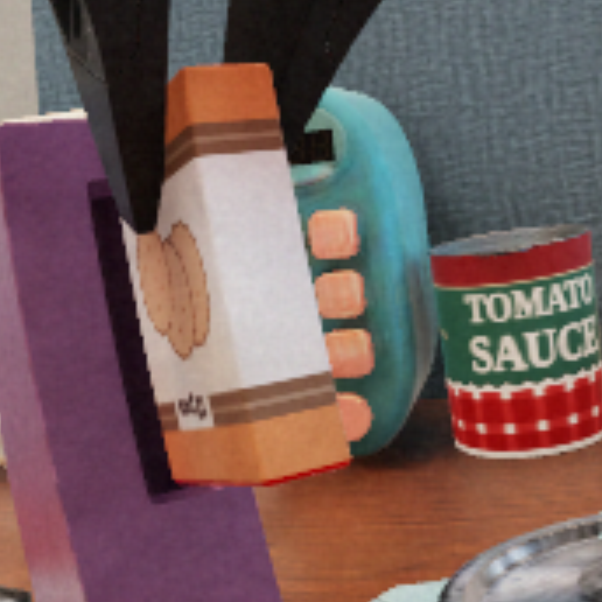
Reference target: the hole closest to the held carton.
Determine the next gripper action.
Move the held carton 4.5 mm toward the bottom of the picture. Then push it straight in.
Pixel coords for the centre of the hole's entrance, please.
(153, 336)
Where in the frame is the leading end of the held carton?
(175, 306)
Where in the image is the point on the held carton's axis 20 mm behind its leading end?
(207, 291)
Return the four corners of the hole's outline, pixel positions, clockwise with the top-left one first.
(85, 180), (161, 173), (227, 487), (150, 506)
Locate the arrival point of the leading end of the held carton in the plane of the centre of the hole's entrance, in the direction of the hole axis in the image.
(147, 317)
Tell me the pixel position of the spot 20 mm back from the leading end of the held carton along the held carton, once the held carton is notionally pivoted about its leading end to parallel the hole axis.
(209, 292)
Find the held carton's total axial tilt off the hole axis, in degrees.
1
